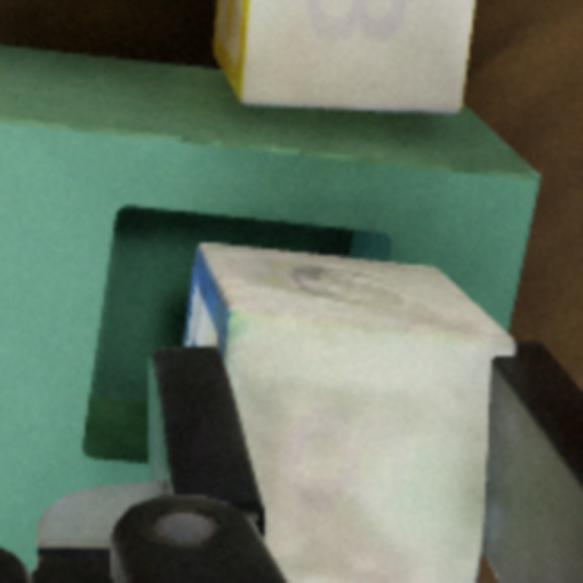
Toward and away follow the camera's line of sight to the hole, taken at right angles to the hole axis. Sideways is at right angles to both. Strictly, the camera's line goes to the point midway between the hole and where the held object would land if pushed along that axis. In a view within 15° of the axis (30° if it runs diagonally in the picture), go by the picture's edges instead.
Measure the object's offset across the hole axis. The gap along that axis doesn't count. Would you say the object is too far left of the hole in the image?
No
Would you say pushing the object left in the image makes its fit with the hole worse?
No
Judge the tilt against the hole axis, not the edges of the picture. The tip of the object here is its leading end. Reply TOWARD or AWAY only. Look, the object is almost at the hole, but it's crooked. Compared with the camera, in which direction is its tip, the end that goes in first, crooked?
AWAY
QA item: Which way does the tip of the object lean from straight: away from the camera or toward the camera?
The tip leans 7° away from the camera.
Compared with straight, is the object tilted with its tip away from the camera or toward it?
It's tilted with its tip away from the camera.
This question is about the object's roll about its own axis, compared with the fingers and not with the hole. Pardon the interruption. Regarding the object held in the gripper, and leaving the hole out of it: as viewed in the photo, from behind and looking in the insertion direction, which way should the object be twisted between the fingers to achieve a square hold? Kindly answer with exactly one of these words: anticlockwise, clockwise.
anticlockwise
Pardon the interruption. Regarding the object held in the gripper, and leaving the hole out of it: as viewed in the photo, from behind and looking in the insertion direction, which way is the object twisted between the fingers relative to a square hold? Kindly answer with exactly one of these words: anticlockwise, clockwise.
clockwise
